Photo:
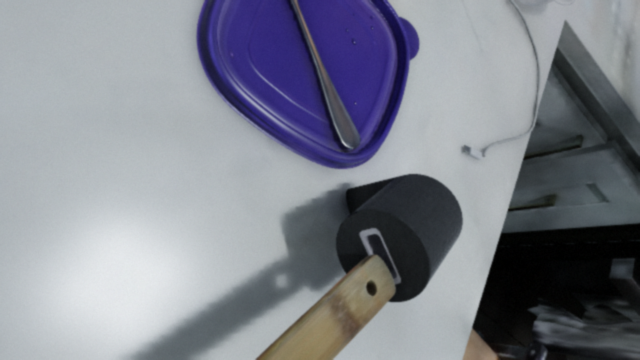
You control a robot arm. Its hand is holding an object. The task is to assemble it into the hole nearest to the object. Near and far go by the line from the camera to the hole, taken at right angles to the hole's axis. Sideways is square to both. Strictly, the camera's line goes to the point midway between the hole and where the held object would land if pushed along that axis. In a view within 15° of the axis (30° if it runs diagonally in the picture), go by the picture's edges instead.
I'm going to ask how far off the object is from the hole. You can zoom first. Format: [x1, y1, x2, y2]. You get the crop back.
[260, 150, 430, 320]
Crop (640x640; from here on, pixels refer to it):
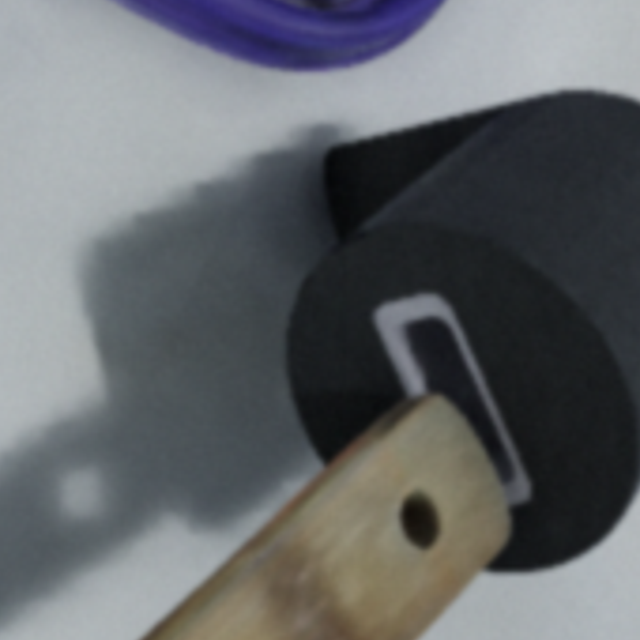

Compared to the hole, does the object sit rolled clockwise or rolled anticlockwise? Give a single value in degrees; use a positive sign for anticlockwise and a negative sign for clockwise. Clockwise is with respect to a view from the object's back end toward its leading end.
5

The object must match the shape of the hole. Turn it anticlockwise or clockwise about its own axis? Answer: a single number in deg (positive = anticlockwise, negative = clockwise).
-5

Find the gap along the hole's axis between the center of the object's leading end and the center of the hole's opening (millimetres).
0.6

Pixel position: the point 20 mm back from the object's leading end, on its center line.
(395, 526)

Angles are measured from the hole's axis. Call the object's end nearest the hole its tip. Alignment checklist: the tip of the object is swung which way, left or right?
right

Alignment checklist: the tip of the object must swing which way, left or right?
left

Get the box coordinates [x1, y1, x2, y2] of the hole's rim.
[384, 312, 520, 491]

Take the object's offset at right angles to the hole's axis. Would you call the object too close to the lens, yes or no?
No

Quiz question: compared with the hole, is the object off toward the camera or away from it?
Away from it

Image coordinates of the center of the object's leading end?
(470, 453)

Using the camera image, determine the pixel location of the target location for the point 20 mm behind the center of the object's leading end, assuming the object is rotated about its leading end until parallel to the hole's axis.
(409, 524)

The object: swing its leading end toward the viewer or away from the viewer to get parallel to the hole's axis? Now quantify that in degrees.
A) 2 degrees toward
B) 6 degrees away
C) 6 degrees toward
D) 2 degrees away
B

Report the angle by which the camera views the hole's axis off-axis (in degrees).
39

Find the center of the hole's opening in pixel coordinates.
(452, 403)

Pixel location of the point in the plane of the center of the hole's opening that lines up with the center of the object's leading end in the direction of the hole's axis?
(472, 451)

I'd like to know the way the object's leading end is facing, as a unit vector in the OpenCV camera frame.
[0.62, -0.35, 0.70]

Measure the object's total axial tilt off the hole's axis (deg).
7
